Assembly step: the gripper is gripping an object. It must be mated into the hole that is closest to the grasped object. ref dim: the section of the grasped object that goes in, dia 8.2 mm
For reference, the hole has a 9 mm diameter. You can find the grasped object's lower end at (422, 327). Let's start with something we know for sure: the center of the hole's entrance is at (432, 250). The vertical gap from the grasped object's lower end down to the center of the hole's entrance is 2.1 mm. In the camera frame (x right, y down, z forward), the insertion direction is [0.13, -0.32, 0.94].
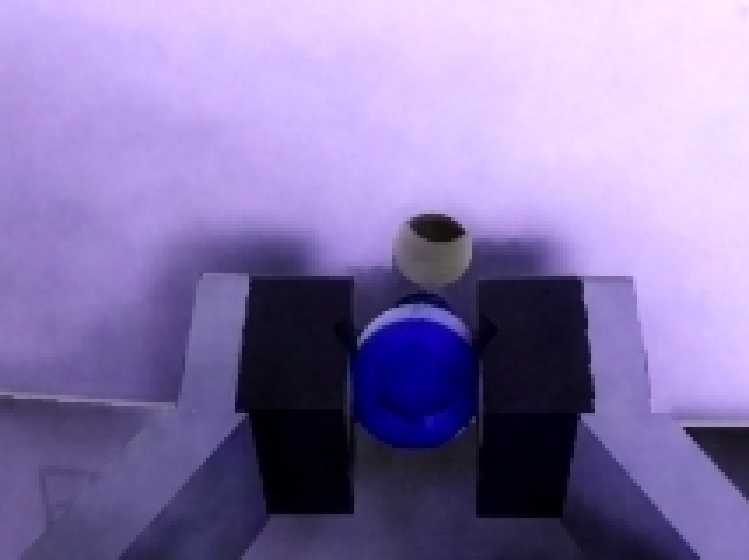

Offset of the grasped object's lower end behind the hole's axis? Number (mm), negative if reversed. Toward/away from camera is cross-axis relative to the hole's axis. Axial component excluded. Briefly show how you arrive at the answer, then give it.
Leading end at (422, 327), hole at (432, 250)
Gap along the axis ≈ 2.1 mm
Pushed straight in, it lands at (424, 319)
Its miss has a component of 69.0 px away from the viewer
Scale that way ≈ 7.86 px/mm
Offset = 69.0 / 7.86 = 8.8 mm
So: 8.8

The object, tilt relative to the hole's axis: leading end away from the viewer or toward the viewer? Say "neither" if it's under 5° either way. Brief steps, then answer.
If it were straight, the object would be seen about 26° from end-on
It's seen about 11° from end-on
Its back end leans 26 - 11 = 15° toward the viewer, so its leading end points away from the viewer
So: away

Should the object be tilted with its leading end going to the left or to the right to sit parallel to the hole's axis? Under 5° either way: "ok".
ok

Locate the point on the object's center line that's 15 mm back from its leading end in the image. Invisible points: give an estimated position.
(419, 353)

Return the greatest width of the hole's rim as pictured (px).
78 px

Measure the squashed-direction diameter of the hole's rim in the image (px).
72 px

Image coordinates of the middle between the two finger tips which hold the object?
(416, 306)

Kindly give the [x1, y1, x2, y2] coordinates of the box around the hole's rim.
[393, 214, 471, 286]

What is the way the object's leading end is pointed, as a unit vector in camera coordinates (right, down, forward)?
[0.08, -0.07, 0.99]
